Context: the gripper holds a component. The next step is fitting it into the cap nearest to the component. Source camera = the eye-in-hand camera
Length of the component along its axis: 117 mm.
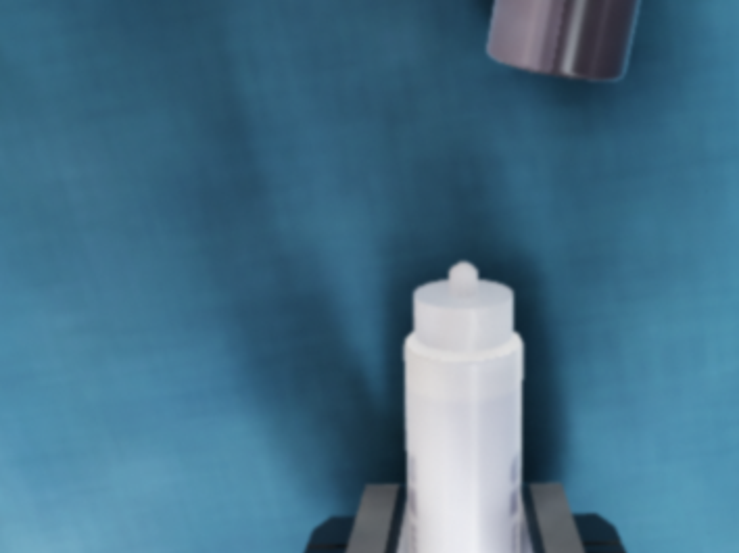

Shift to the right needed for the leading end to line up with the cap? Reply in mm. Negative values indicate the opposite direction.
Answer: 7.5
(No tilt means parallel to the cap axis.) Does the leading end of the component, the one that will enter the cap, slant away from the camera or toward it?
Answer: away
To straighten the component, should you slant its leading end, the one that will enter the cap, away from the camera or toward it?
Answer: toward
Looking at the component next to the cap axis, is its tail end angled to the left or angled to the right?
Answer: right
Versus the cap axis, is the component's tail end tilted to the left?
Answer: no
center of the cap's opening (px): (555, 65)
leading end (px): (463, 262)
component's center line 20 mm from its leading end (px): (463, 395)
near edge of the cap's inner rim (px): (555, 75)
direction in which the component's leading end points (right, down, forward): [0.00, -0.95, -0.30]
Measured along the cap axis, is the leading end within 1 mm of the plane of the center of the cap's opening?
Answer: no
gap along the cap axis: 28.6 mm
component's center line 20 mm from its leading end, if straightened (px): (442, 389)
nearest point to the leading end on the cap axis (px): (516, 272)
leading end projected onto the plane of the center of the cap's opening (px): (497, 55)
